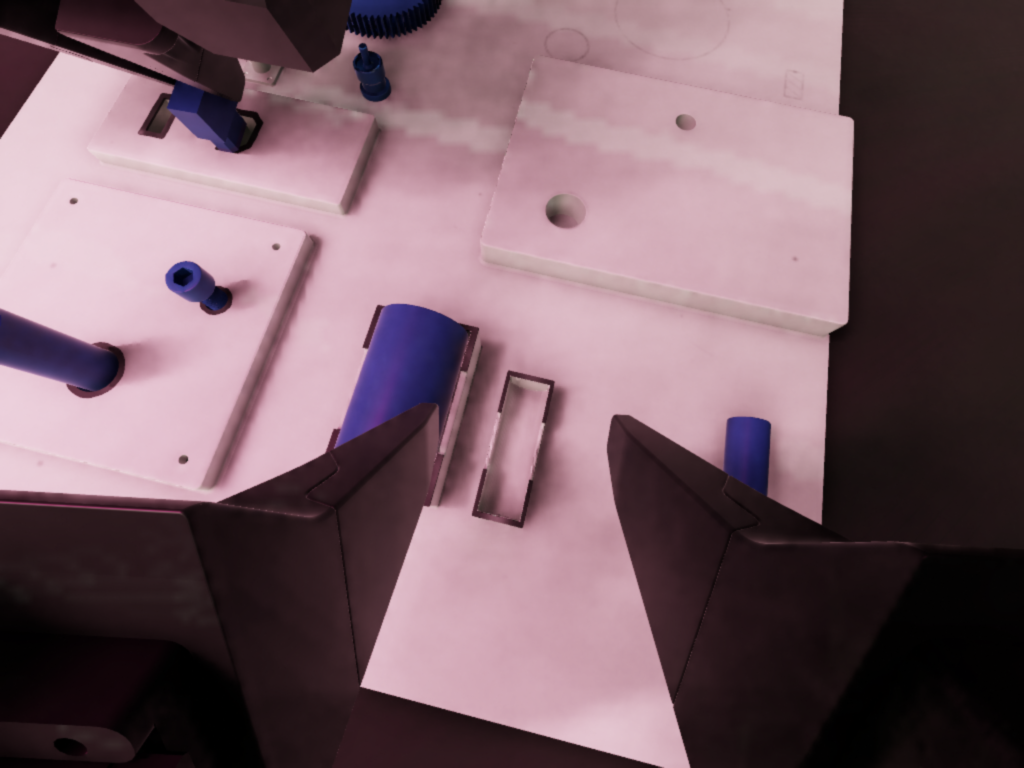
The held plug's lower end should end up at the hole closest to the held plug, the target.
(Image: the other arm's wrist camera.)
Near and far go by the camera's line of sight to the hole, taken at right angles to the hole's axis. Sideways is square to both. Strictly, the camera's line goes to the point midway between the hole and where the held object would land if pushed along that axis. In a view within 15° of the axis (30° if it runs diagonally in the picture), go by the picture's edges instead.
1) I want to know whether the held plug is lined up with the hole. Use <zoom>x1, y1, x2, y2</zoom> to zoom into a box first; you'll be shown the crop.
<zoom>140, 20, 310, 190</zoom>
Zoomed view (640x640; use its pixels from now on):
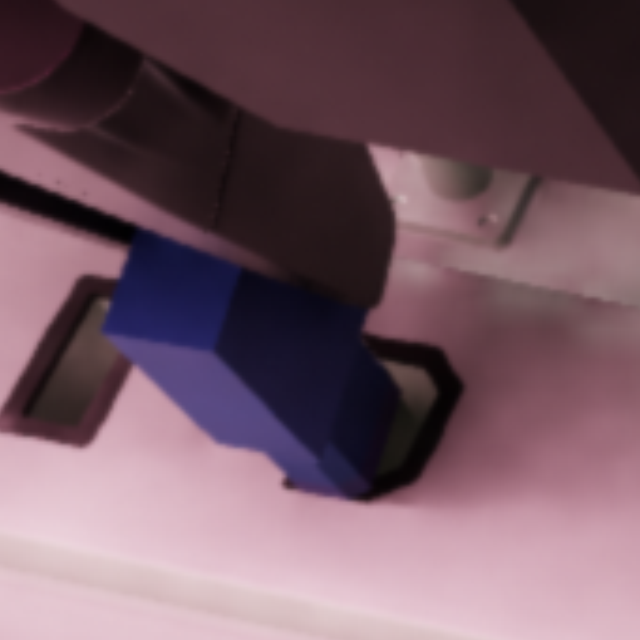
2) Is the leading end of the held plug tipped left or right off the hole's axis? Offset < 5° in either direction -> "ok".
Right
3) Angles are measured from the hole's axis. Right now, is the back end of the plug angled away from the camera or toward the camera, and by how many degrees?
Toward the camera, 4 degrees
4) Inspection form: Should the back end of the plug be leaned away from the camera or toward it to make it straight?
The back end should be leaned 4° away from the camera.
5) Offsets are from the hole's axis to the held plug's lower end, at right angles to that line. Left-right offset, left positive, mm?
3 mm
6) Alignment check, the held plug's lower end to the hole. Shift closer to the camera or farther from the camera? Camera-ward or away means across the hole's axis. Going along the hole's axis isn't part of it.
Farther
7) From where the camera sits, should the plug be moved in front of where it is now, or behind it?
behind
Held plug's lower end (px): [355, 434]
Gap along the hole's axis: 2 mm
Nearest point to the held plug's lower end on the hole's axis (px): [370, 405]
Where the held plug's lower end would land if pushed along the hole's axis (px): [365, 448]
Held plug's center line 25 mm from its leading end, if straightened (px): [213, 237]
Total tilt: 8°
